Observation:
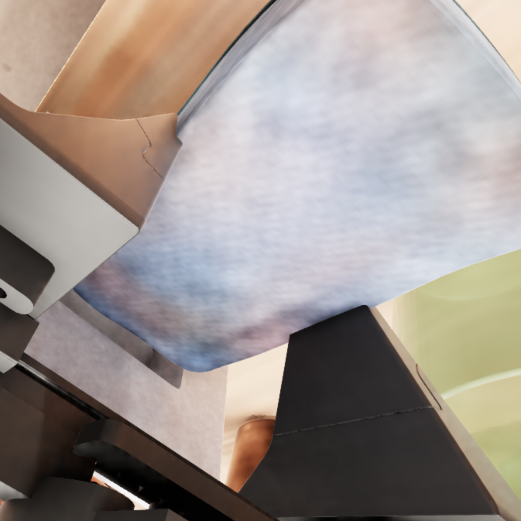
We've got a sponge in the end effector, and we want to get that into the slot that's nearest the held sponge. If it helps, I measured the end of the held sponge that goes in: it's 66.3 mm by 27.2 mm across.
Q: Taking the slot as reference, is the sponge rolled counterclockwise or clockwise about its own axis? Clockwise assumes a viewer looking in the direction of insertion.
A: Clockwise
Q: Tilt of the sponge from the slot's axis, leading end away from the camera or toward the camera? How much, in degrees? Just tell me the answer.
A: Away, 6°
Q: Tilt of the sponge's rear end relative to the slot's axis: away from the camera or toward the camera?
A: Toward
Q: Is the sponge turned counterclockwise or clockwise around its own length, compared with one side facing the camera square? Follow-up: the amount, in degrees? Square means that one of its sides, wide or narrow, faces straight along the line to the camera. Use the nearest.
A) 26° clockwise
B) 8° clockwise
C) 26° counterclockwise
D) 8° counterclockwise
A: C
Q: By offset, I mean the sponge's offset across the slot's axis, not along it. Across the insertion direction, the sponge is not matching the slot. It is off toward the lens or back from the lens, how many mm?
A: Back from the lens, 4 mm.
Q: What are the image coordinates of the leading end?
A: (130, 300)
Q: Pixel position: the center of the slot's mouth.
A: (119, 308)
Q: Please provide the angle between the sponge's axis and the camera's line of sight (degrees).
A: 45°
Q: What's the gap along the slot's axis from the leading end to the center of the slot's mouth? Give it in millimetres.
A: 3 mm
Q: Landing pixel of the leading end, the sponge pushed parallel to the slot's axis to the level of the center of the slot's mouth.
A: (125, 303)
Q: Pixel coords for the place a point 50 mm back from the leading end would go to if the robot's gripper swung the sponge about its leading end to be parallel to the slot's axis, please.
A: (250, 228)
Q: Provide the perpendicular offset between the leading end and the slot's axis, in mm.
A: 4 mm
